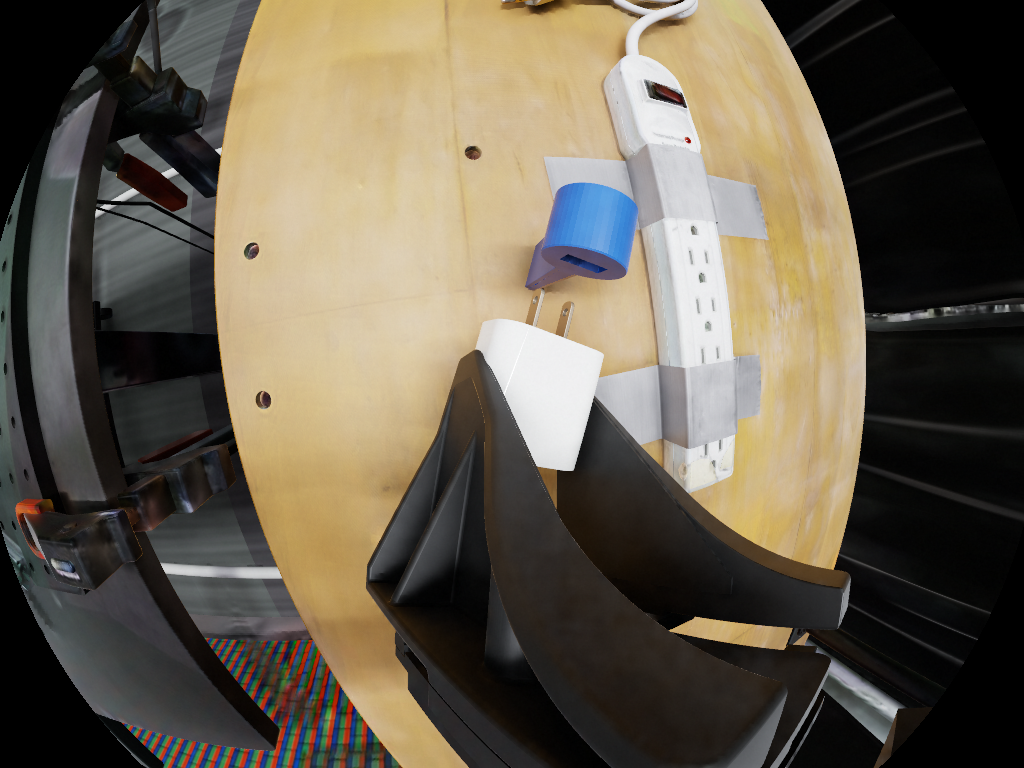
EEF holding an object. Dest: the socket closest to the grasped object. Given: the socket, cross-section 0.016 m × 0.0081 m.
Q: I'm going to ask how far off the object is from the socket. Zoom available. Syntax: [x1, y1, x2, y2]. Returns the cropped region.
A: [450, 150, 730, 430]
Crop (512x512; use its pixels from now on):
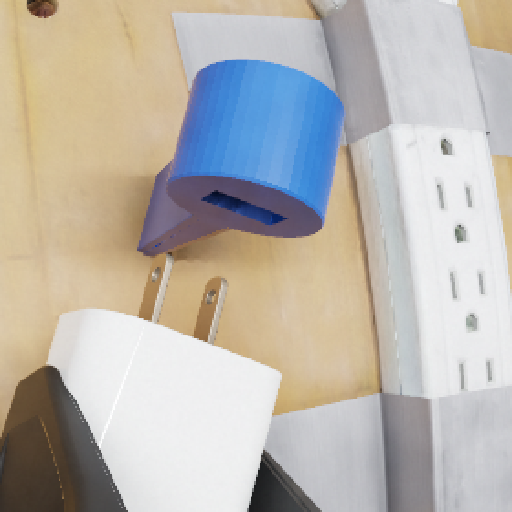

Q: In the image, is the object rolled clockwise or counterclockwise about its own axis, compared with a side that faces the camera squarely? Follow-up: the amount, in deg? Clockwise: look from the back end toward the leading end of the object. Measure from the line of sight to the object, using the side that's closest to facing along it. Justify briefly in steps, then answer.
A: Across its leading end, its midline runs from [161, 253] to [221, 279]
Square to the camera, that would run from [156, 257] to [227, 276]
So it's rolled about 28° clockwise
Final answer: 28° clockwise

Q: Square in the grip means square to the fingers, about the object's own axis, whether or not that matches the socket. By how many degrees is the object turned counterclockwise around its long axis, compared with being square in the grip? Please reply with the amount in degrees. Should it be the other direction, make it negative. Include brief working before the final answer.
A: Across its leading end, its midline runs from [161, 253] to [221, 279]
Square in the fingers, that would run from [162, 253] to [219, 279]
So it's rolled about 5° counterclockwise
Final answer: 5

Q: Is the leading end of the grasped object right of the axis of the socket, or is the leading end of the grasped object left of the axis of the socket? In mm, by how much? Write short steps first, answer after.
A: Leading end at [192, 266], socket at [244, 208]
Gap along the axis ≈ 14.1 mm
Pushed straight in, it lands at [208, 200]
Its miss has a component of 36.7 px left
Scale that way ≈ 5.09 px/mm
Offset = 36.7 / 5.09 = 7.2 mm
Final answer: 7.2 mm left

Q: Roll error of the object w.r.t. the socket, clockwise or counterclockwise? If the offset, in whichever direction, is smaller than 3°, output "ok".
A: clockwise

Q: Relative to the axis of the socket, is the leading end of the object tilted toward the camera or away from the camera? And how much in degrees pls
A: 4° away

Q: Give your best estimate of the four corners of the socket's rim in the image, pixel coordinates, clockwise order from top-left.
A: [200, 199], [215, 190], [288, 218], [269, 225]

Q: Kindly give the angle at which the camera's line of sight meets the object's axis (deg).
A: 74

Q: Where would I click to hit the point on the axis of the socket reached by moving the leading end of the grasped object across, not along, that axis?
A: [228, 275]

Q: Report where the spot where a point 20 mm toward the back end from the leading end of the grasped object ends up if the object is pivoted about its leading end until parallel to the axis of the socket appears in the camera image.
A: [167, 366]
